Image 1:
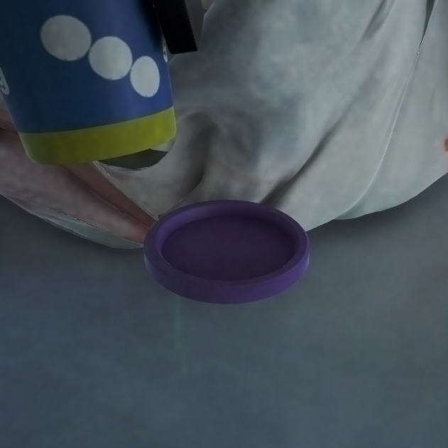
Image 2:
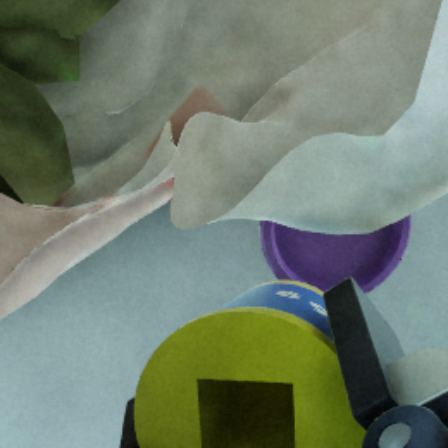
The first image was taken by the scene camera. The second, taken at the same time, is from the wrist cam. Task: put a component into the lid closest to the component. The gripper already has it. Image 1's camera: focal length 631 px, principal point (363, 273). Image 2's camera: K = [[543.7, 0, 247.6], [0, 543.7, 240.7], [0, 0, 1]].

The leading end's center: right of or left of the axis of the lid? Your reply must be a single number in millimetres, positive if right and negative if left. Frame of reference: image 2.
-21
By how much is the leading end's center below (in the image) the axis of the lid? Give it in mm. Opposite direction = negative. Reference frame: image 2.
25
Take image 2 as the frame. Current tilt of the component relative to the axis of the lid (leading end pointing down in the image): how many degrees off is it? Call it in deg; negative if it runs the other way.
3
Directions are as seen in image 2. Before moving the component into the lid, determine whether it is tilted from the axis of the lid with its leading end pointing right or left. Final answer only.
right
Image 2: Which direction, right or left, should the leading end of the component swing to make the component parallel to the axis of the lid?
left
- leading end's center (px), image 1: (105, 145)
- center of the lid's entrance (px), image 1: (229, 238)
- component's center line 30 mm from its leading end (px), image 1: (73, 27)
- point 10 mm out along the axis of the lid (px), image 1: (229, 211)
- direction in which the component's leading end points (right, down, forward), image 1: [0.10, 0.90, 0.41]
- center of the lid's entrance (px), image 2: (337, 229)
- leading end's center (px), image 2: (286, 344)
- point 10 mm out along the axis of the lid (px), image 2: (345, 236)
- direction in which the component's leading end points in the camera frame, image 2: [0.21, -0.19, 0.96]
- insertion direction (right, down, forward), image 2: [-0.09, -0.24, 0.97]
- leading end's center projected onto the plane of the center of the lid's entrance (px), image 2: (271, 303)
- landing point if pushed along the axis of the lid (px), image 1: (117, 245)
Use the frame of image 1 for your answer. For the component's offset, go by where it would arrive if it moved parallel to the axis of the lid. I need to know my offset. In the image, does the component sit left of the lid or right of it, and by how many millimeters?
Left of it, 33 mm
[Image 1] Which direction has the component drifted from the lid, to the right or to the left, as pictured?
It has drifted to the left.
